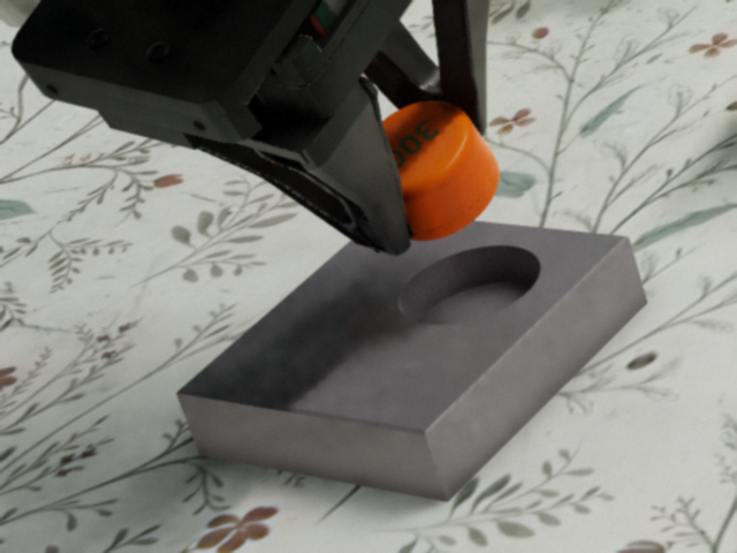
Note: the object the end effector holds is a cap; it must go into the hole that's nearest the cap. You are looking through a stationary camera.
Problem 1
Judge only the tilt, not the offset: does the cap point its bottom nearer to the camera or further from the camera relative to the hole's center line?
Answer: further

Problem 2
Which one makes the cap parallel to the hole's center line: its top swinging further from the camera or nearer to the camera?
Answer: further

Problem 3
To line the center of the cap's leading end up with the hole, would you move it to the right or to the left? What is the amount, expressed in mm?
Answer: left, 0.6 mm

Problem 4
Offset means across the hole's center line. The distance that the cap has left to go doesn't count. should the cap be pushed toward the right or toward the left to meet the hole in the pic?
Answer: toward the left

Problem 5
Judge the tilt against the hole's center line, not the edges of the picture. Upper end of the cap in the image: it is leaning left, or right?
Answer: left

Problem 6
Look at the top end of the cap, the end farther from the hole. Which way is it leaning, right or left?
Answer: Left

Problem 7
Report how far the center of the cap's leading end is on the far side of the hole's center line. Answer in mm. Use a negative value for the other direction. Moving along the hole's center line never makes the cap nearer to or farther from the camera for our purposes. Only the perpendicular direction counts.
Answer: -2.1

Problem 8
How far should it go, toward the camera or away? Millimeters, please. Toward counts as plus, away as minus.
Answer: -2.1 mm
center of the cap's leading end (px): (442, 191)
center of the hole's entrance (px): (469, 284)
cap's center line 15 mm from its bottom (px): (416, 152)
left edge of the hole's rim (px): (398, 307)
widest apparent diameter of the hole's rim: 148 px
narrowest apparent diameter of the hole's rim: 69 px
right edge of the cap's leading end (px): (498, 163)
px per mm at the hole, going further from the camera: 1.9
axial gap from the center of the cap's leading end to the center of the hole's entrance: 27.4 mm
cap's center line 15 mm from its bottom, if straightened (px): (424, 136)
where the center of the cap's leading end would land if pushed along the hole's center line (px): (472, 287)
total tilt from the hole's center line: 21.5°
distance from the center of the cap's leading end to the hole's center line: 2.2 mm
